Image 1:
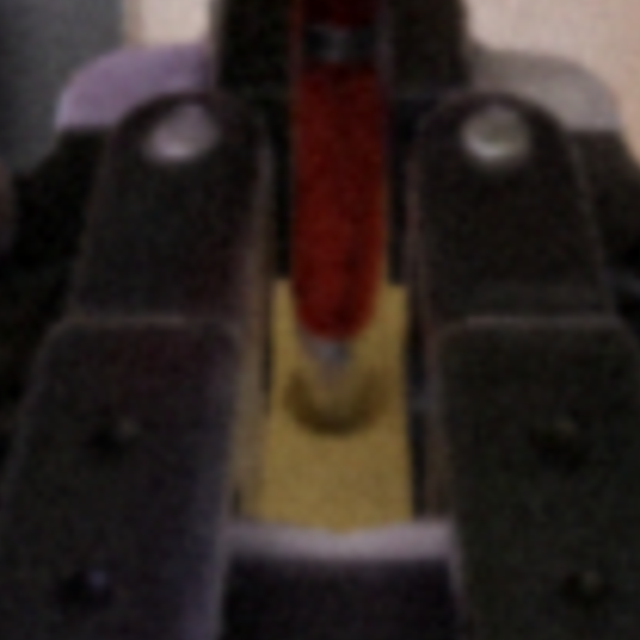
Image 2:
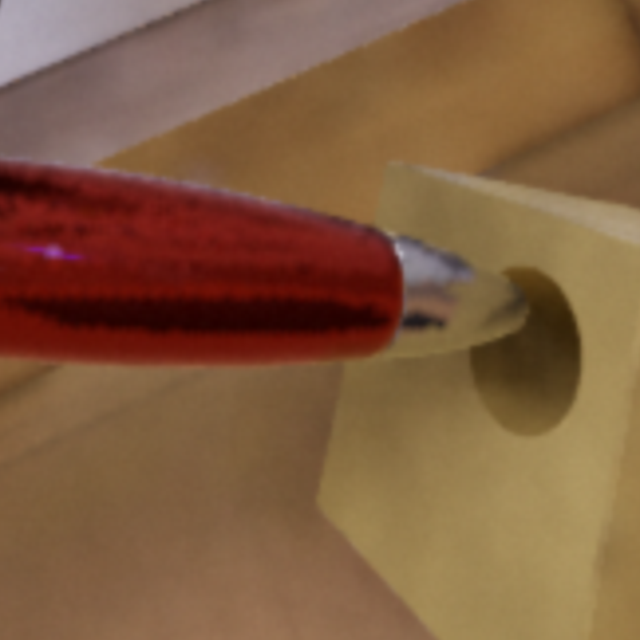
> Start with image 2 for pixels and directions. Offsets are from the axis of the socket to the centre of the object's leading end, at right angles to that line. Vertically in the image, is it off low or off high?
High
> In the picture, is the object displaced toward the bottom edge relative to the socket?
No
